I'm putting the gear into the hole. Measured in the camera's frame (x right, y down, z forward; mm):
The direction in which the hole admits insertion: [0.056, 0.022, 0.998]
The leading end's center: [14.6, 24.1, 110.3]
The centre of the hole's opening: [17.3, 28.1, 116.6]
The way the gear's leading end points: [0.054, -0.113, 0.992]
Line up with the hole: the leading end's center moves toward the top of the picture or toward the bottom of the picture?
down

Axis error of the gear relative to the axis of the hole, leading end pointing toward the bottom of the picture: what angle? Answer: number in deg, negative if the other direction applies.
-8

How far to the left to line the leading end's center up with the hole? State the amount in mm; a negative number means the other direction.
-2.3

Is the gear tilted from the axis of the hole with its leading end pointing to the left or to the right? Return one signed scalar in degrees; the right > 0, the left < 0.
0
